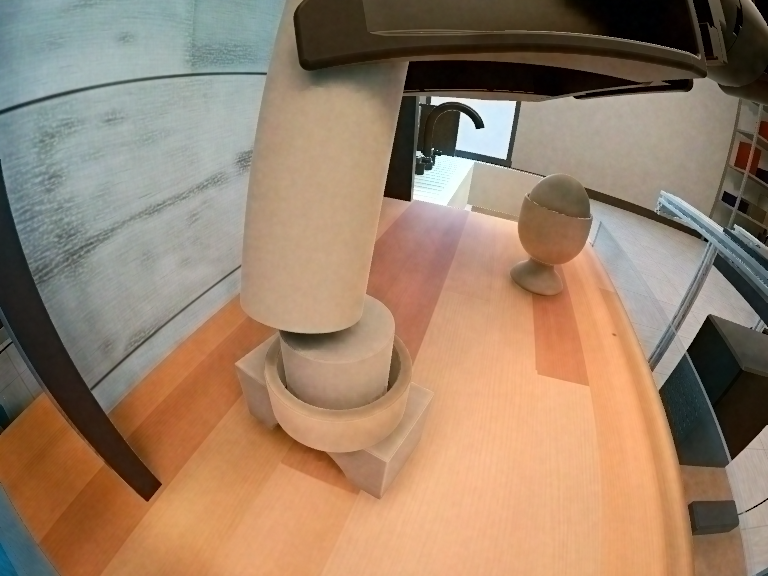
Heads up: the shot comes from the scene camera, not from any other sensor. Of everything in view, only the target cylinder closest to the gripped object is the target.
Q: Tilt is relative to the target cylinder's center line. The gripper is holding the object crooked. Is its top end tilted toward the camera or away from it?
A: away
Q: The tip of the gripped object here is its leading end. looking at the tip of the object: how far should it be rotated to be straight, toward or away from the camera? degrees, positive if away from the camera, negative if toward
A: +13°
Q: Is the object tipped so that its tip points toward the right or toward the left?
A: Its tip points toward the left.
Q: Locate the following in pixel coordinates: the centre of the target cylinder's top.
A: (336, 320)
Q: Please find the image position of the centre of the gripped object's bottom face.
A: (301, 304)
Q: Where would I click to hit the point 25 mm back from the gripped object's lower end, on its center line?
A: (314, 197)
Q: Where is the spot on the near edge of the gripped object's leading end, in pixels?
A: (301, 334)
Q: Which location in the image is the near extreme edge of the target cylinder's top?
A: (341, 362)
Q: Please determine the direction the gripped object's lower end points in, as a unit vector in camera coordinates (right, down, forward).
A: [-0.18, 0.93, 0.32]
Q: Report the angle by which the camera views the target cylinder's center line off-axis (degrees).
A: 52
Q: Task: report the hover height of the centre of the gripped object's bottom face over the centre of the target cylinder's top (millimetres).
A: 5.3
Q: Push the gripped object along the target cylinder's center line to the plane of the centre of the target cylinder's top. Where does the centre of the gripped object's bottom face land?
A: (302, 322)
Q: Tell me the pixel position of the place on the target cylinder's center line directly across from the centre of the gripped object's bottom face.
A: (336, 302)
